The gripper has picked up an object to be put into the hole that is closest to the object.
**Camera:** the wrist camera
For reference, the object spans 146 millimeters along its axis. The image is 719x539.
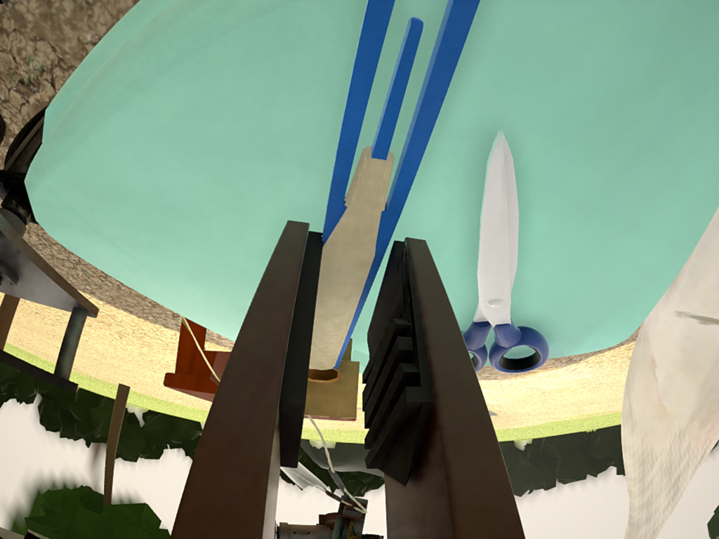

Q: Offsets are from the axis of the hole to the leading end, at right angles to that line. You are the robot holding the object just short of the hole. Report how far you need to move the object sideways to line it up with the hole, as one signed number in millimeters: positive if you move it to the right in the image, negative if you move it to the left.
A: +1 mm
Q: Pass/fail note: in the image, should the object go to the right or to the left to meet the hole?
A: To the right
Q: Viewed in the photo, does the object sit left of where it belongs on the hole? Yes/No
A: Yes
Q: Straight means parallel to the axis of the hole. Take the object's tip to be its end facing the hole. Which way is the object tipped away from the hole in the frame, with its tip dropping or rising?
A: dropping
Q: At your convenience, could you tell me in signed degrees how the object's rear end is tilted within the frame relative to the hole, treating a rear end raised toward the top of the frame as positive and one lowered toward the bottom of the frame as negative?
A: +17°
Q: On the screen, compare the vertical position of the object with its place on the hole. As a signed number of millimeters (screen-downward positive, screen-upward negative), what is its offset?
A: -3 mm
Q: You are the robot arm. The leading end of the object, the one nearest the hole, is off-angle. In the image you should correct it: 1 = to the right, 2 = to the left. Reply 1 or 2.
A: 1
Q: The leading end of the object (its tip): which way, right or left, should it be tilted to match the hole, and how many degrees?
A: Right, 4°
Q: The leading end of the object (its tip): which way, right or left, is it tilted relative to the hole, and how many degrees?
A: Left, 4°
